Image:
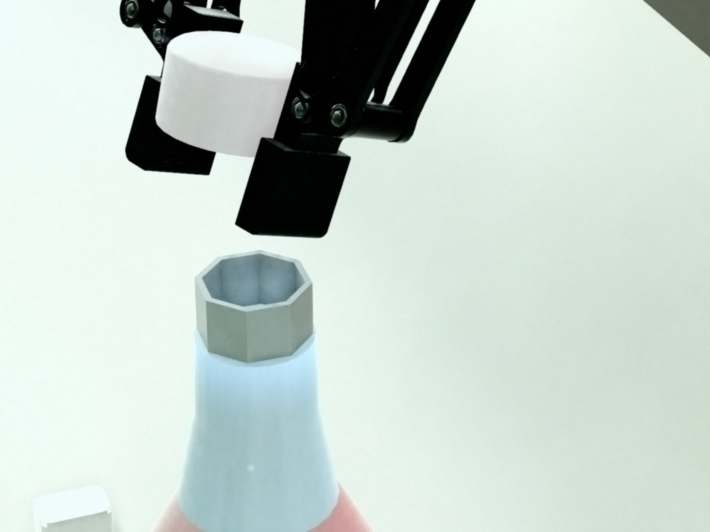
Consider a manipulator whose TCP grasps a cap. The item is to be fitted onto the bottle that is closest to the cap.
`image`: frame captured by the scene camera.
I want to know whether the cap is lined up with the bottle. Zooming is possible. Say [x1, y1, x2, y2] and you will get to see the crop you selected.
[60, 0, 500, 440]
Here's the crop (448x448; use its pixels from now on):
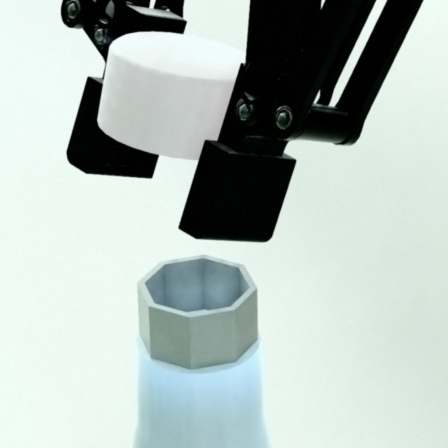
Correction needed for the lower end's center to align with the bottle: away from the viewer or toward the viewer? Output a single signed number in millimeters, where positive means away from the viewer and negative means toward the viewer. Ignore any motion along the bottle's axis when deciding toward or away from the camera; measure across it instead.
+3.7
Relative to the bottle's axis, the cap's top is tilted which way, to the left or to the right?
Right
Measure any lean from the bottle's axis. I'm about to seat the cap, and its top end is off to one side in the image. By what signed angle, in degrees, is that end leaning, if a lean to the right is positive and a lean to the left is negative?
11°
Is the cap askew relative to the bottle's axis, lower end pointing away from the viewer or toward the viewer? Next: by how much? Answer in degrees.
Toward, 9°
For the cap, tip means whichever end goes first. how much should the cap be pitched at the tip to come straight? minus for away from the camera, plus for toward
-9°
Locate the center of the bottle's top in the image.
(197, 285)
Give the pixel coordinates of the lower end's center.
(173, 132)
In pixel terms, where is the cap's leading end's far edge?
(170, 108)
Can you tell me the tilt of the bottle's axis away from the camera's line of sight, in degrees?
59°
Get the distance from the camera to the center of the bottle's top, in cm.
44.2 cm
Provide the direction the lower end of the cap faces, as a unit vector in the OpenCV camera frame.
[-0.18, 0.91, 0.36]
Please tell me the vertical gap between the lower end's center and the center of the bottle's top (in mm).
37.3 mm
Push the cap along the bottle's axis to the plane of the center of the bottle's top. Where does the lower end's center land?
(179, 295)
